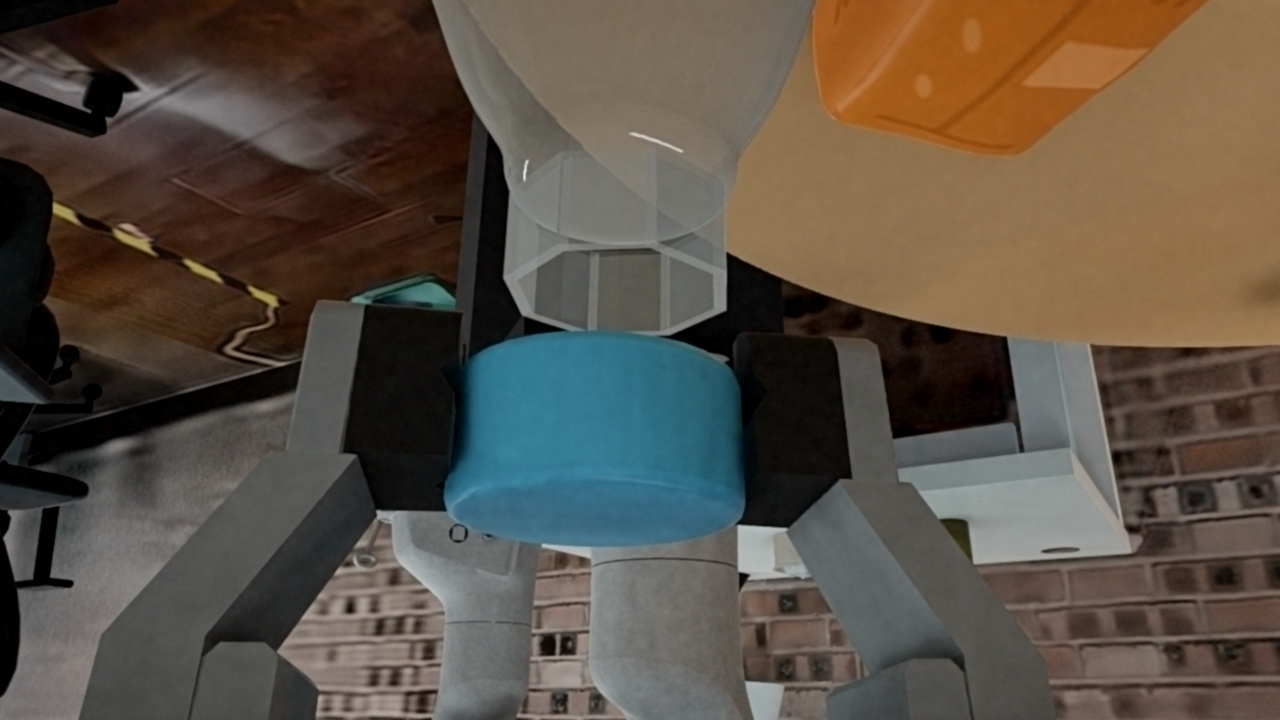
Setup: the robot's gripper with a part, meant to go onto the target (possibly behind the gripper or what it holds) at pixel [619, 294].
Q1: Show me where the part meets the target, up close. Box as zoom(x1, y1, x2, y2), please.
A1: zoom(350, 190, 860, 700)
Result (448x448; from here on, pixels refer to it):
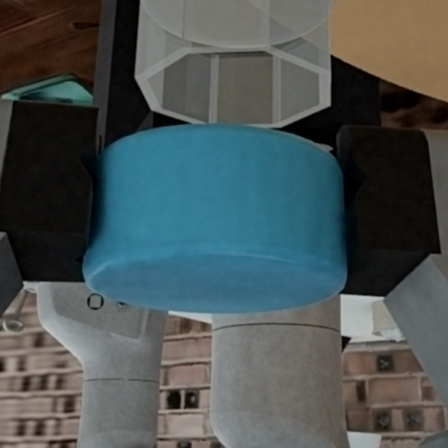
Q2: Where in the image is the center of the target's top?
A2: (236, 91)
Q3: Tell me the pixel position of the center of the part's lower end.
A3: (218, 171)
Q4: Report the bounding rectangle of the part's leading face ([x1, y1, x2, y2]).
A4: [93, 118, 342, 210]
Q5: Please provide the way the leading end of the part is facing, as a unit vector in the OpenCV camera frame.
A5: [0.00, -0.92, 0.39]
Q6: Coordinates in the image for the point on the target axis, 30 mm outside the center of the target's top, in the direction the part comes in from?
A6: (231, 332)
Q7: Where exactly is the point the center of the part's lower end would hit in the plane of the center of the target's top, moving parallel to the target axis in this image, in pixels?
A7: (220, 99)
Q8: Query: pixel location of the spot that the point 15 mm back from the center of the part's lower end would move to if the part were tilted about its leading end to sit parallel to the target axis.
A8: (214, 290)
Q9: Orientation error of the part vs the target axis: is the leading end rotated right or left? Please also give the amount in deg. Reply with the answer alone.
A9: Left, 0.4°
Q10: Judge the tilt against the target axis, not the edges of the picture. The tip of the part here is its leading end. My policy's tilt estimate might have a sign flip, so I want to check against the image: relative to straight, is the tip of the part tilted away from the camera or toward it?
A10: The tip is tilted away from the camera.
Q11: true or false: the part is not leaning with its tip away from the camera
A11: false
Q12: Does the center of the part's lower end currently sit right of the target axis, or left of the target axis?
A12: Left
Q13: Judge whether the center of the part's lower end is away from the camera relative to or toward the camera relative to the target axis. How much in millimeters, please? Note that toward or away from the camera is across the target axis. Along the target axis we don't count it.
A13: Away, 2.5 mm
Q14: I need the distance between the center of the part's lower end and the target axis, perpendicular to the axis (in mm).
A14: 3.2 mm
